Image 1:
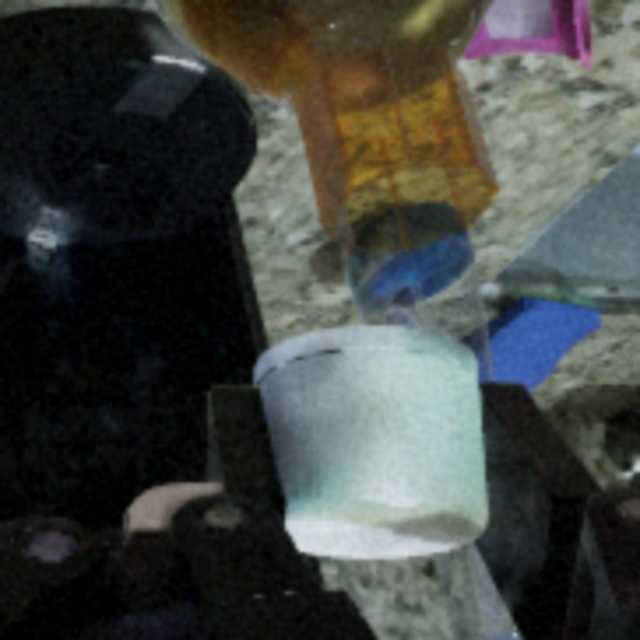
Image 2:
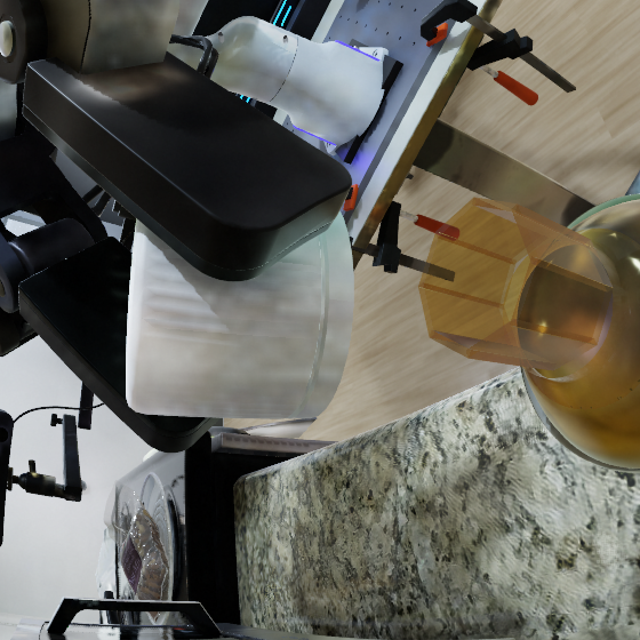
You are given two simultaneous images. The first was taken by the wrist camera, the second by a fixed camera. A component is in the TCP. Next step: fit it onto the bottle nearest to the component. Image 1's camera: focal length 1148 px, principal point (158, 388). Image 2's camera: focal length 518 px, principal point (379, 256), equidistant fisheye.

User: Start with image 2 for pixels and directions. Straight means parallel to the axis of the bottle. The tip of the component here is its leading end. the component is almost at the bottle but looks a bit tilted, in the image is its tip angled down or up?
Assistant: its tip is angled up.

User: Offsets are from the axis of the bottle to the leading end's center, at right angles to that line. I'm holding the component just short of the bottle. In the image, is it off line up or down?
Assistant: down

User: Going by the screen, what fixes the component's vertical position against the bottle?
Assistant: Bring it higher

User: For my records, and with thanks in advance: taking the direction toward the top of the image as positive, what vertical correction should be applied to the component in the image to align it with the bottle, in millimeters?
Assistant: +11 mm

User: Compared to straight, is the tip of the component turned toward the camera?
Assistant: Yes

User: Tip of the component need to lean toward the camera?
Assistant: No

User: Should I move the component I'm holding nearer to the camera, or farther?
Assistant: I should move it nearer.
